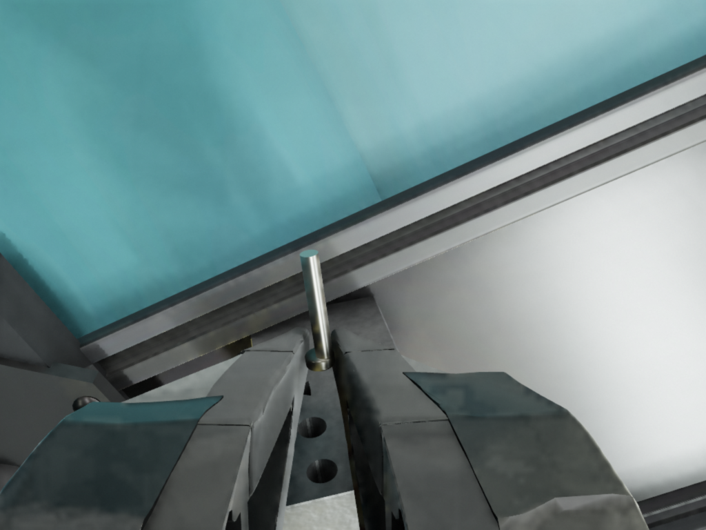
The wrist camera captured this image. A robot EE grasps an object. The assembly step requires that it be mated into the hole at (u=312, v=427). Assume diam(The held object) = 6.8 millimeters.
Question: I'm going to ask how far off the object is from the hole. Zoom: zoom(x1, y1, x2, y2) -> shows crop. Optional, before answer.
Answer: zoom(200, 210, 520, 530)
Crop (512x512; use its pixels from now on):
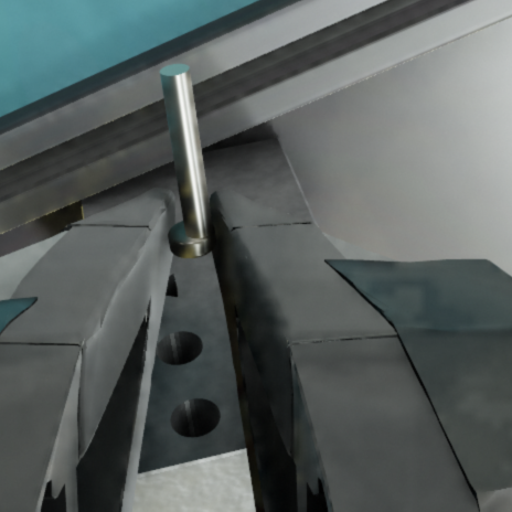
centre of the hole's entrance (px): (179, 347)
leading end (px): (193, 247)
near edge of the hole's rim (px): (182, 364)
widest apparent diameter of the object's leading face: 47 px
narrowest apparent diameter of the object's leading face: 25 px
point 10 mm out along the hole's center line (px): (171, 300)
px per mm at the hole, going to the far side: 4.4
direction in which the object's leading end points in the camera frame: [0.11, 0.91, 0.40]
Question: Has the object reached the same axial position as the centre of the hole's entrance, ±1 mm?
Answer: no
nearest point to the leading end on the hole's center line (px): (159, 232)
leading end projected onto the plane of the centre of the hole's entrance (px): (212, 364)
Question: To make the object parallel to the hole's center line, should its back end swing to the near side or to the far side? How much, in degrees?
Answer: 7° to the near side
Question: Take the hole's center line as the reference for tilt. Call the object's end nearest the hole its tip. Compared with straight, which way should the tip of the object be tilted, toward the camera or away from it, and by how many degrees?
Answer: Away from the camera, 7°
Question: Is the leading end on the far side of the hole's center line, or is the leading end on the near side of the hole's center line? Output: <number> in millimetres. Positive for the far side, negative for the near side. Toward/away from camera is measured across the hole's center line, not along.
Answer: -4.9
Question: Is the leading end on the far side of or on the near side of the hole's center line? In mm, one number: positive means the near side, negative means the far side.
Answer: +4.9
